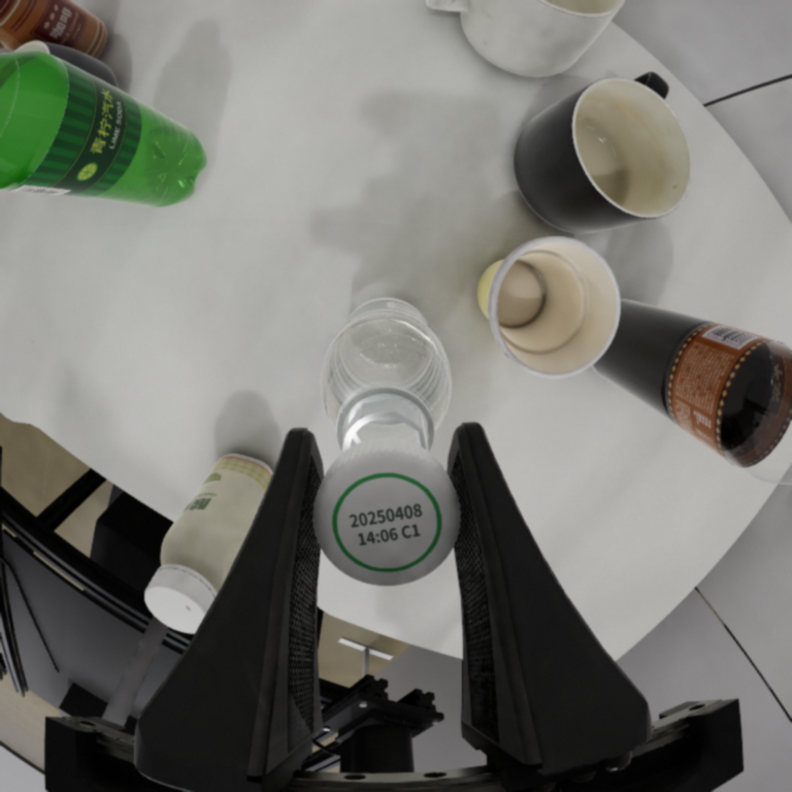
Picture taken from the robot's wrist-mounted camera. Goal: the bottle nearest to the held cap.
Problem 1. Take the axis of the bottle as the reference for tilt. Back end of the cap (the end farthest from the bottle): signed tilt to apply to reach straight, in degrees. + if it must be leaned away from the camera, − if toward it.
13.9°
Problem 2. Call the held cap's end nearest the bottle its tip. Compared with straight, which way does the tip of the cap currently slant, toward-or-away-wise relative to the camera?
Away from the camera
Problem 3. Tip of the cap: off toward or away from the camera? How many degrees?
Away, 13.9°
